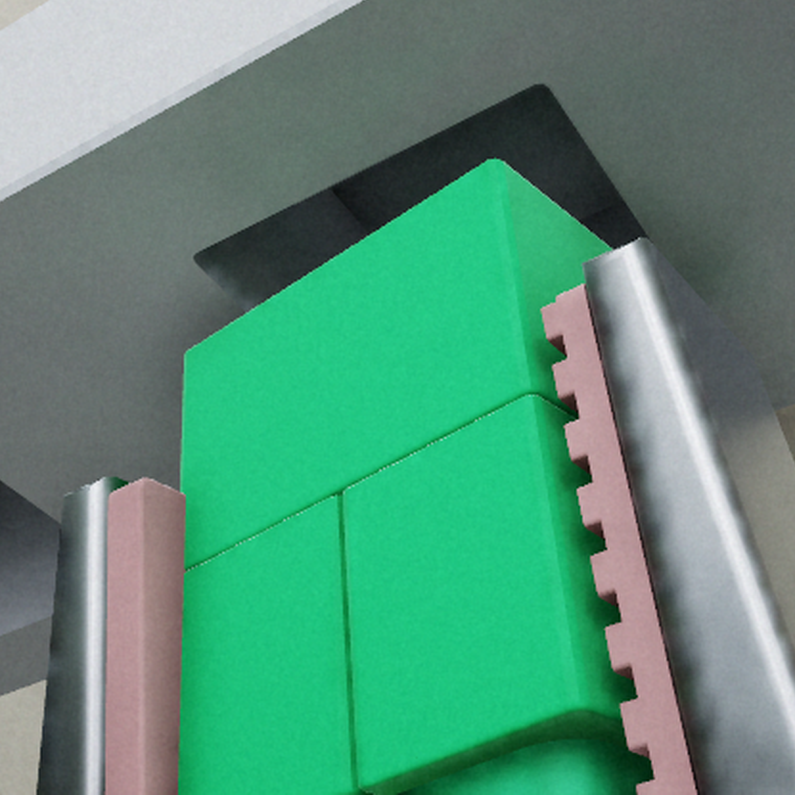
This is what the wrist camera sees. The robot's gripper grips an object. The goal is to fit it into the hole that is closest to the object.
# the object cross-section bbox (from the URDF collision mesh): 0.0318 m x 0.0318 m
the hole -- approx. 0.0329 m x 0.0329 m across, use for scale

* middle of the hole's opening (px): [467, 306]
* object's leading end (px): [463, 346]
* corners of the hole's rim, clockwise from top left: [189, 256], [543, 80], [725, 352], [411, 475]
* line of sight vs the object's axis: 55°
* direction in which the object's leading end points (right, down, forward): [-0.11, -0.81, 0.58]
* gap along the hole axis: 4.9 mm
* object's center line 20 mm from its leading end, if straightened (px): [461, 547]
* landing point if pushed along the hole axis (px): [463, 304]
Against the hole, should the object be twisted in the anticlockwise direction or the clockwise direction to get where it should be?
clockwise
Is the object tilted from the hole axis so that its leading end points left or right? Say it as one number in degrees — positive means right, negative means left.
-6
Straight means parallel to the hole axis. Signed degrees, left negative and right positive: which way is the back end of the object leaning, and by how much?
+6°
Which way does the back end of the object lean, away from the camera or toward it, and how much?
Away from the camera, 9 degrees.
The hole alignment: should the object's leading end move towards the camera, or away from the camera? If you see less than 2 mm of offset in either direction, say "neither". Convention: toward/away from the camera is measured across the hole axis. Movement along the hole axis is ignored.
neither
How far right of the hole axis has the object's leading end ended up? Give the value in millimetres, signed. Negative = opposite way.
-0.4
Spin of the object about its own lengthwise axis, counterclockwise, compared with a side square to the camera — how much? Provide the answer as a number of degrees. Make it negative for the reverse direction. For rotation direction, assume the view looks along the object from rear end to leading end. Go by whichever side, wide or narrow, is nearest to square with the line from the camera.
35
